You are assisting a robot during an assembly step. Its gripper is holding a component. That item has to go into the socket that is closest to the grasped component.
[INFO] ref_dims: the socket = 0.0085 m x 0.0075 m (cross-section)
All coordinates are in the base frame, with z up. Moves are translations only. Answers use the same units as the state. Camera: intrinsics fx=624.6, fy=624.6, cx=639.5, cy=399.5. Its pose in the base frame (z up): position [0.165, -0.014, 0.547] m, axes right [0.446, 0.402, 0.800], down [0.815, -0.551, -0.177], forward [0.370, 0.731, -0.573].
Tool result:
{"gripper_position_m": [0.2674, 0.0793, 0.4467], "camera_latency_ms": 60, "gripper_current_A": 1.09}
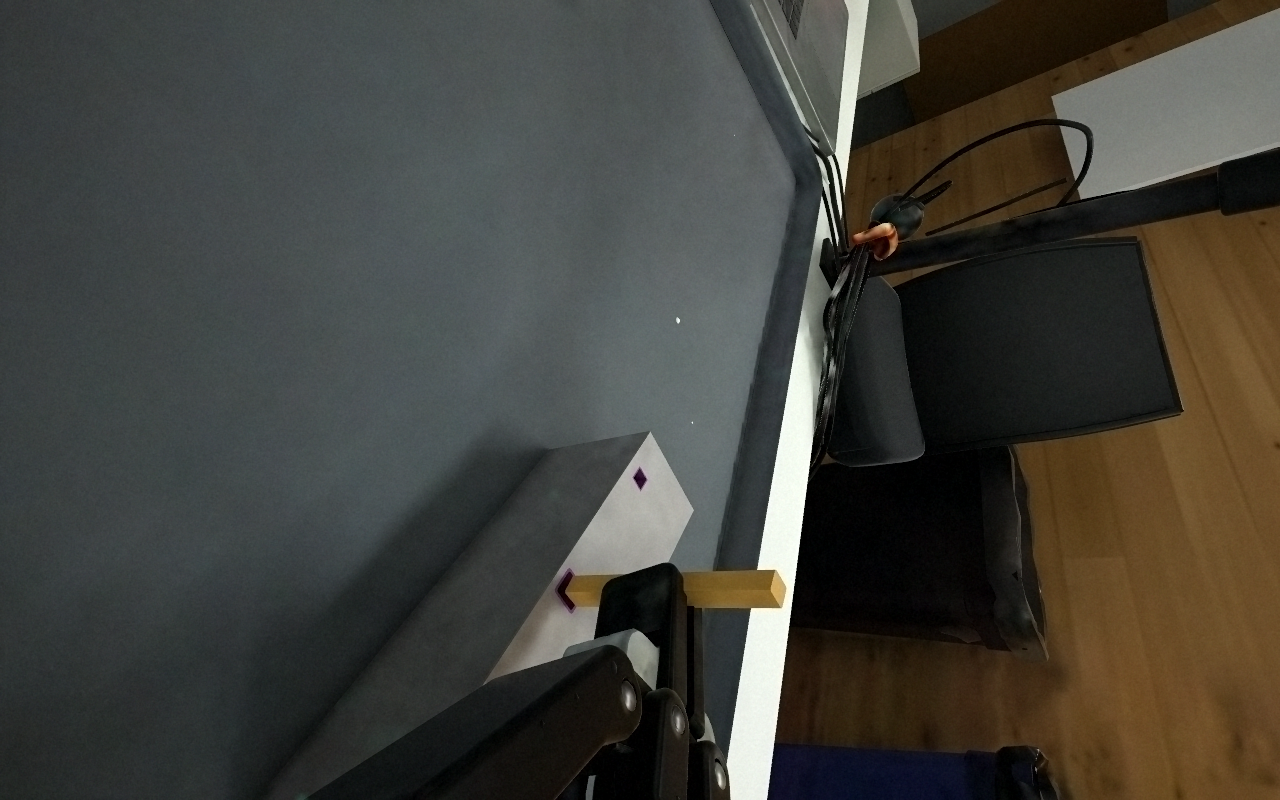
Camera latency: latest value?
60 ms

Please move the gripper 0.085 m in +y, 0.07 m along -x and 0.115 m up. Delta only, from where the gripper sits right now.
[-0.0700, 0.0850, 0.1150]
